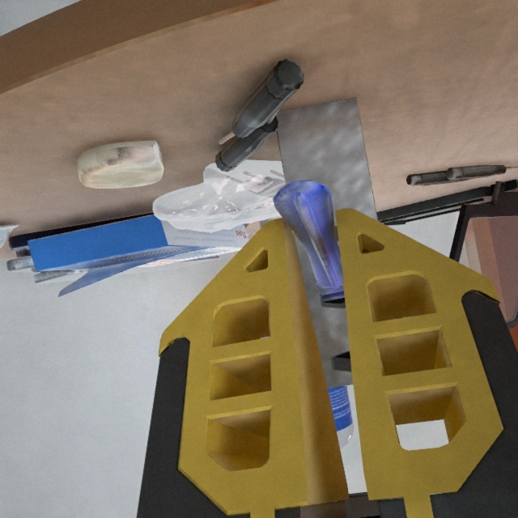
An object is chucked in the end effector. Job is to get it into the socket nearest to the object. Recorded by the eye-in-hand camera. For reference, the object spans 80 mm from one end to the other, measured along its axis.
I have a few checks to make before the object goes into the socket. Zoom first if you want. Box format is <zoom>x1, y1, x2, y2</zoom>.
<zoom>300, 250, 410, 360</zoom>
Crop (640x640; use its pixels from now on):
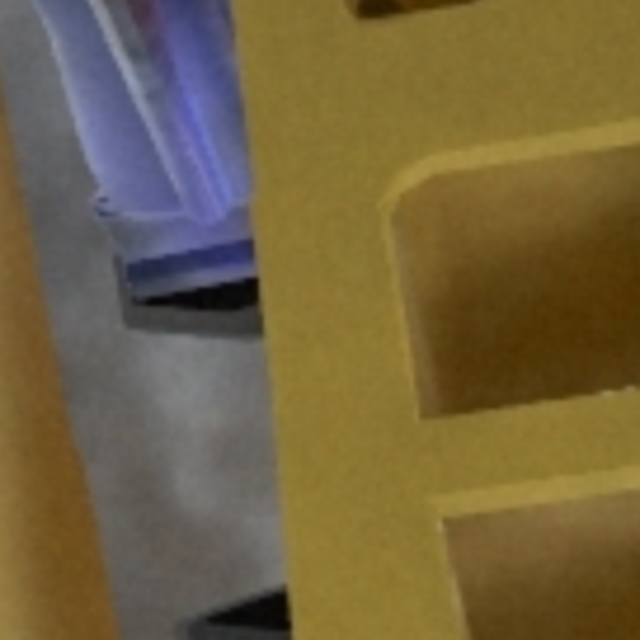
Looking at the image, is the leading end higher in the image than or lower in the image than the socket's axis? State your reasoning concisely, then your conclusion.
Leading end at (235, 253), socket at (248, 275)
Gap along the axis ≈ 13.9 mm
Pushed straight in, it lands at (224, 247)
Its miss has a component of 27.9 px toward the top of the picture
Scale that way ≈ 18.03 px/mm
Offset = 27.9 / 18.03 = 1.5 mm
Final answer: higher
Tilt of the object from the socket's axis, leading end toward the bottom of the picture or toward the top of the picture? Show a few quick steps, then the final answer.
Leading end at (235, 253)
30 mm back along its center line: (168, 93)
If it were straight, that would be at (265, 268)
The difference has a component of 174.3 px toward the top of the picture
At about 22.87 px/mm, that's 174.3 / 22.87 = 7.6 mm
Its back end leans asin(7.6 / 30) = 15° that way, so its leading end points toward the bottom of the picture
Final answer: down
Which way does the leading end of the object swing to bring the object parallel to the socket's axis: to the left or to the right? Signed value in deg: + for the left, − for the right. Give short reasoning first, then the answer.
Leading end at (235, 253)
30 mm back along its center line: (168, 93)
If it were straight, that would be at (265, 268)
The difference has a component of 94.8 px to the left
At about 23.02 px/mm, that's 94.8 / 23.02 = 4.1 mm
Its back end leans asin(4.1 / 30) = 8° that way, so its leading end points to the right
Final answer: 8
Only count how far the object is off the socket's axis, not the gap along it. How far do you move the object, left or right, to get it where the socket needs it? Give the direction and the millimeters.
1.3 mm right
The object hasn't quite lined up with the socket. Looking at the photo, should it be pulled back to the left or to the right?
It should be pulled back to the right.
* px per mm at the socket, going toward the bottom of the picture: 18.0
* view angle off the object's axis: 15°
